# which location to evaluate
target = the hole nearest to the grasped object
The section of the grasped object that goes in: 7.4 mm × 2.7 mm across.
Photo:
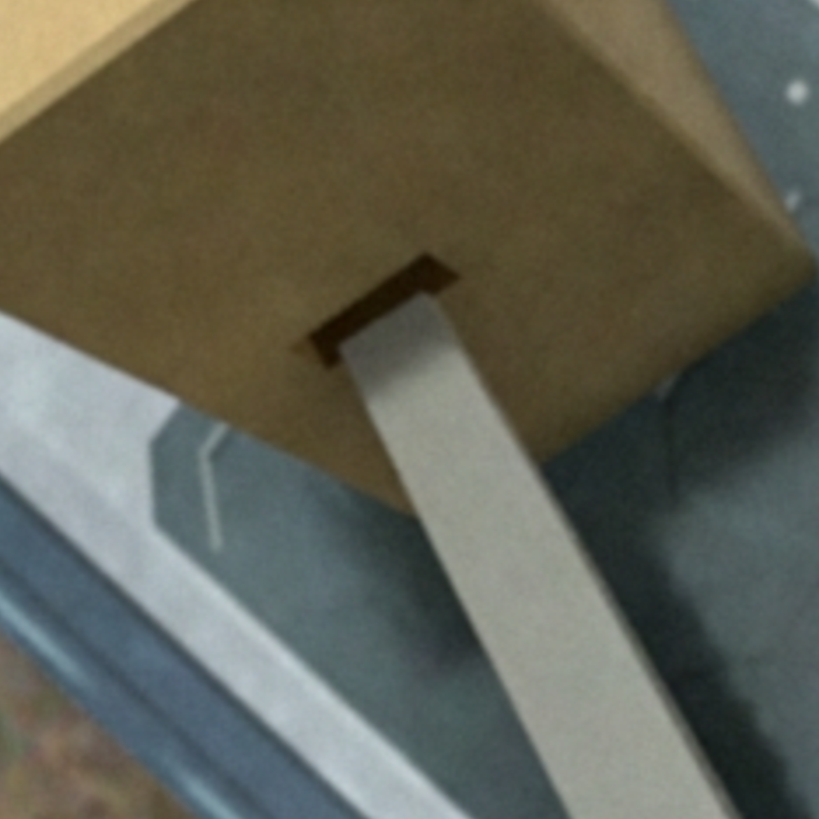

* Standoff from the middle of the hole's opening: 1 mm
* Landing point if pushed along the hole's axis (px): (381, 314)
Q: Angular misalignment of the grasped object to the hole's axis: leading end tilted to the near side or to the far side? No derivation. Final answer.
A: Near side
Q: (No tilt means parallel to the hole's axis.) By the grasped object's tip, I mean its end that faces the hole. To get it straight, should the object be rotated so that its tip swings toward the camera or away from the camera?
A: Away from the camera
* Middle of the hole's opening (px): (375, 312)
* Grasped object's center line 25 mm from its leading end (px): (603, 719)
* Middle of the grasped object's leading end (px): (387, 323)
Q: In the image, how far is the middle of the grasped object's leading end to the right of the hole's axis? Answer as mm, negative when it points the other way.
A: 0
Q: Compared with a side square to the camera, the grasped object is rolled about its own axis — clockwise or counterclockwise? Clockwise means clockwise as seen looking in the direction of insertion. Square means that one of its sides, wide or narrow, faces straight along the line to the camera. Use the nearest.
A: Counterclockwise
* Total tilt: 3°
